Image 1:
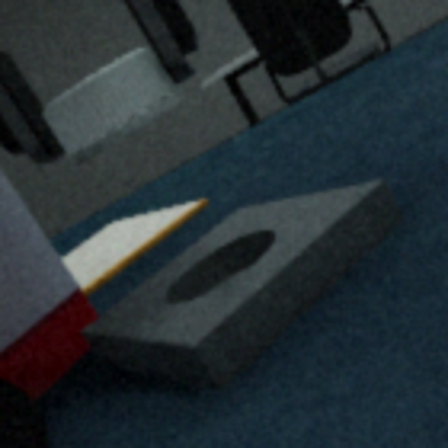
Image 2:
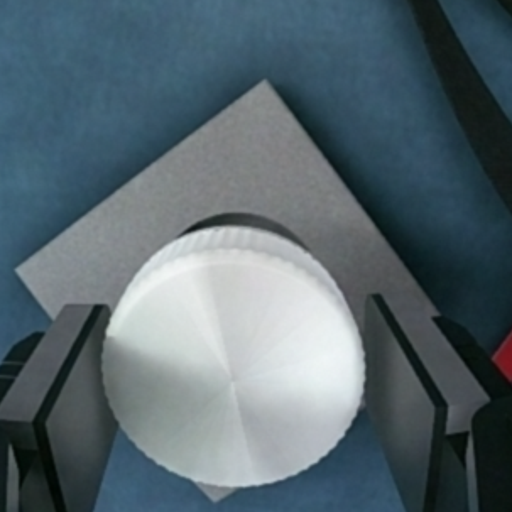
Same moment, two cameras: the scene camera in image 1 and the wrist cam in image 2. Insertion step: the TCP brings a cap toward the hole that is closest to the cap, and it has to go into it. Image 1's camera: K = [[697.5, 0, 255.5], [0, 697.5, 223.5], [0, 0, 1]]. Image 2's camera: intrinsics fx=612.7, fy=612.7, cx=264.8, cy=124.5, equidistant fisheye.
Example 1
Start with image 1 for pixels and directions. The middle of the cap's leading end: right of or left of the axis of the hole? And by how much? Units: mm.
1.5 mm left
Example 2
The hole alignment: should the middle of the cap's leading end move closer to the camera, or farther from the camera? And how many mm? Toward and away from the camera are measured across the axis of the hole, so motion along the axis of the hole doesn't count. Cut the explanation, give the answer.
7.1 mm farther
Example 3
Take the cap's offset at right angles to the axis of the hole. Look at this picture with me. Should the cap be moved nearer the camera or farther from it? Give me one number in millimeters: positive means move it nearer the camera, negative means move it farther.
-7.1 mm
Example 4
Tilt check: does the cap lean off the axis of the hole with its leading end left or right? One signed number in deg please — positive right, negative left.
1
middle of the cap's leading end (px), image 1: [131, 132]
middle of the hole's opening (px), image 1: [219, 265]
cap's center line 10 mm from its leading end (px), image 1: [113, 104]
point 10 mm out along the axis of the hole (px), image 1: [204, 241]
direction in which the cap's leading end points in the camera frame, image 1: [0.51, 0.83, 0.23]
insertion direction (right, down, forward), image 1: [0.50, 0.83, 0.24]
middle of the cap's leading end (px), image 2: [235, 338]
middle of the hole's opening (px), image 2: [238, 294]
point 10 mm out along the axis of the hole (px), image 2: [238, 305]
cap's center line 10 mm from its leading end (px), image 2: [234, 359]
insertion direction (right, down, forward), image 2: [-0.03, 0.00, 1.00]
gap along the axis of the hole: 53.9 mm
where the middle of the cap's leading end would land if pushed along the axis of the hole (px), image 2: [239, 268]
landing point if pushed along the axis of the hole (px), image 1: [218, 272]
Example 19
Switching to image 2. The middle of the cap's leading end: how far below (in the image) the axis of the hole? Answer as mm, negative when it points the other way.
-7.3
